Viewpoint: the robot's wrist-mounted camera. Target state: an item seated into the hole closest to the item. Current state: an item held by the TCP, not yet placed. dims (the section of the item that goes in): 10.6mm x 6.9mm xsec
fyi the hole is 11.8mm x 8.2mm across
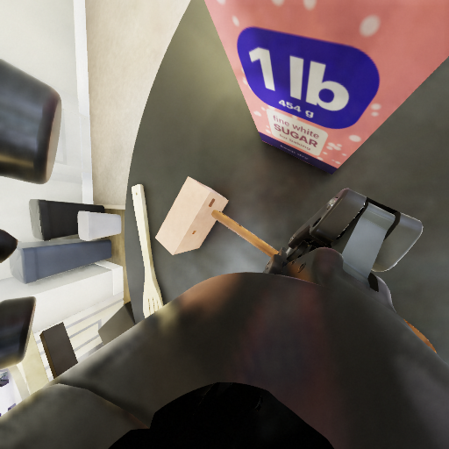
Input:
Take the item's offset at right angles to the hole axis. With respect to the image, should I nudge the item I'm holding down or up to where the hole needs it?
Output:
up
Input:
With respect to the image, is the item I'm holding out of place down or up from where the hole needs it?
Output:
down
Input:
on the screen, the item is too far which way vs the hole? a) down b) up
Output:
a
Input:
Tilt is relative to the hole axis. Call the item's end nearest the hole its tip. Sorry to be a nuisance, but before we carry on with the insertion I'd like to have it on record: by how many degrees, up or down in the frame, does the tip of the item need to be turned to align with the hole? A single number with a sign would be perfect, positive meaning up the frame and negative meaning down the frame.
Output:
+2°
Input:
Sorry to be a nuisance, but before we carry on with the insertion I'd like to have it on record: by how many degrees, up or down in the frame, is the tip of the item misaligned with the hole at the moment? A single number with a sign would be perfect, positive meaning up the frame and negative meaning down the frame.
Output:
-2°
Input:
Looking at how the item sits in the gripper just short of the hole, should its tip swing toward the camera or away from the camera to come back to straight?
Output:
Its tip should swing 4° away from the camera.
